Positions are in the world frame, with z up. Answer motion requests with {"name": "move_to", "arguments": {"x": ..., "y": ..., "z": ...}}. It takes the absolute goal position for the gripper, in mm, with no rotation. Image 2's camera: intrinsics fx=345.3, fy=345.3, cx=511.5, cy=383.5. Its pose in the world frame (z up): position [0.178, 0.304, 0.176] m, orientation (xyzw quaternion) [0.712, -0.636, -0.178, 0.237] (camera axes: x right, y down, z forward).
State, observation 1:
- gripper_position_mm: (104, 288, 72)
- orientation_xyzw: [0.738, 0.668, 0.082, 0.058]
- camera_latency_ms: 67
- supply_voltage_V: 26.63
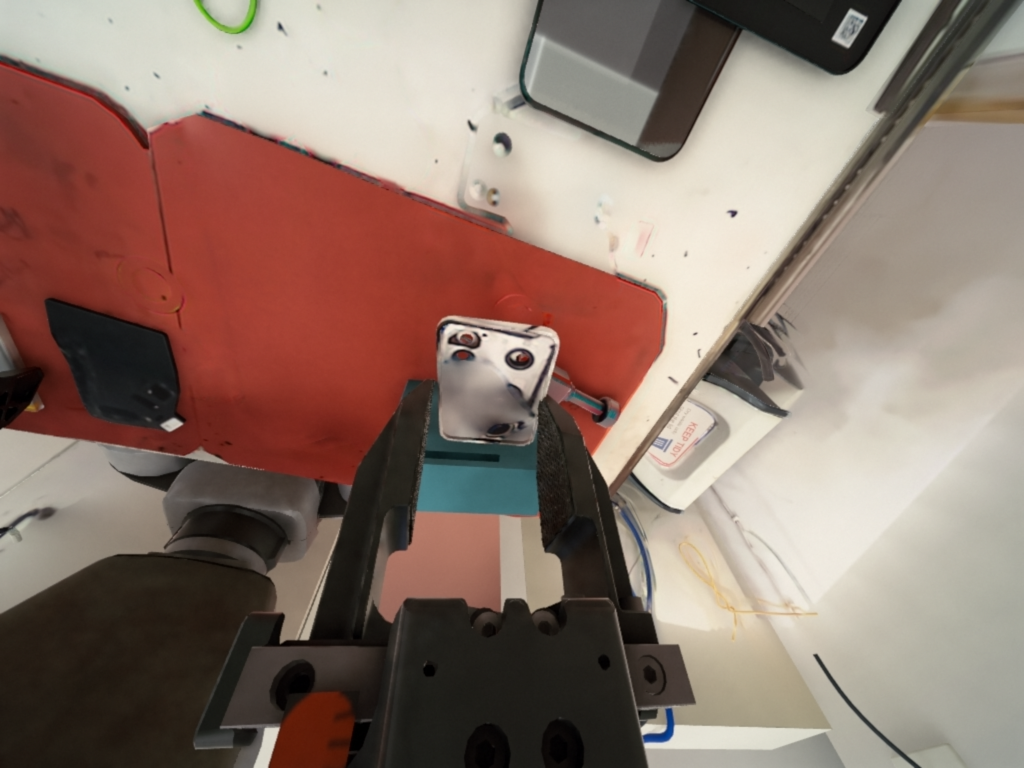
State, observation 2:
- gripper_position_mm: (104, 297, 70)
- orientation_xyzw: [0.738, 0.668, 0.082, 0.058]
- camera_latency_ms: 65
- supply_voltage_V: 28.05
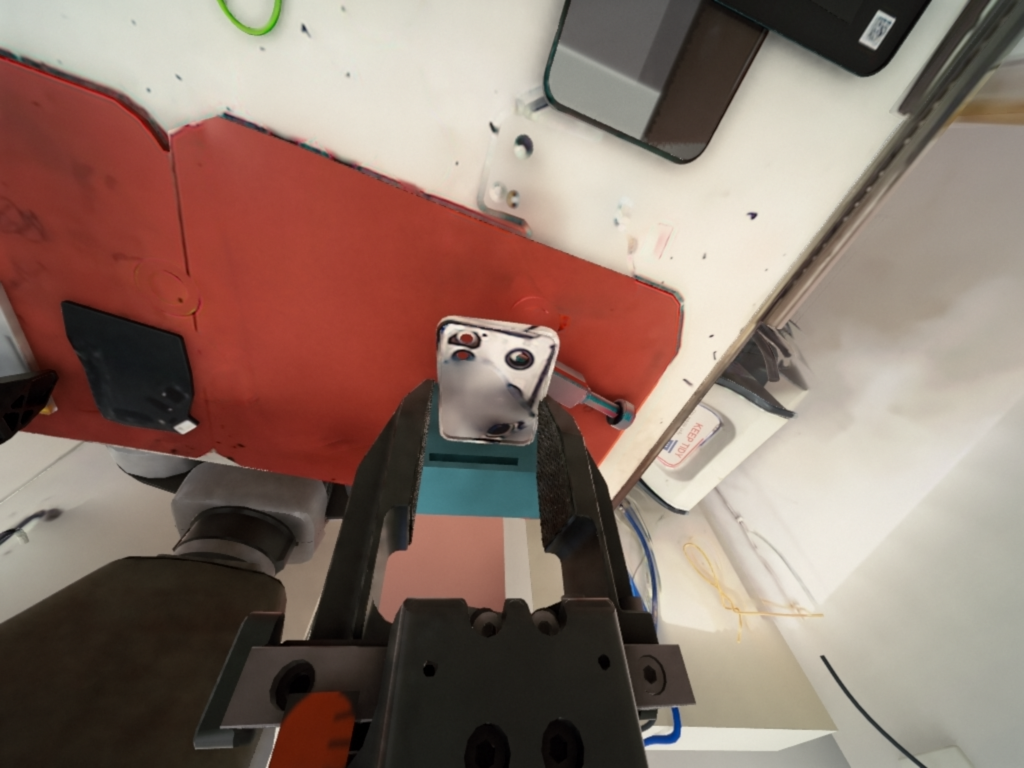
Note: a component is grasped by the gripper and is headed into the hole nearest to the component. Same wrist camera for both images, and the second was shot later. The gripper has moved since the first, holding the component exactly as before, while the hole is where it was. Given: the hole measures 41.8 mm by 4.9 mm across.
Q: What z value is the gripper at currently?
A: 70 mm
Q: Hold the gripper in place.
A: {"name": "move_to", "arguments": {"x": 104, "y": 297, "z": 70}}
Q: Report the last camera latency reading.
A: 65 ms
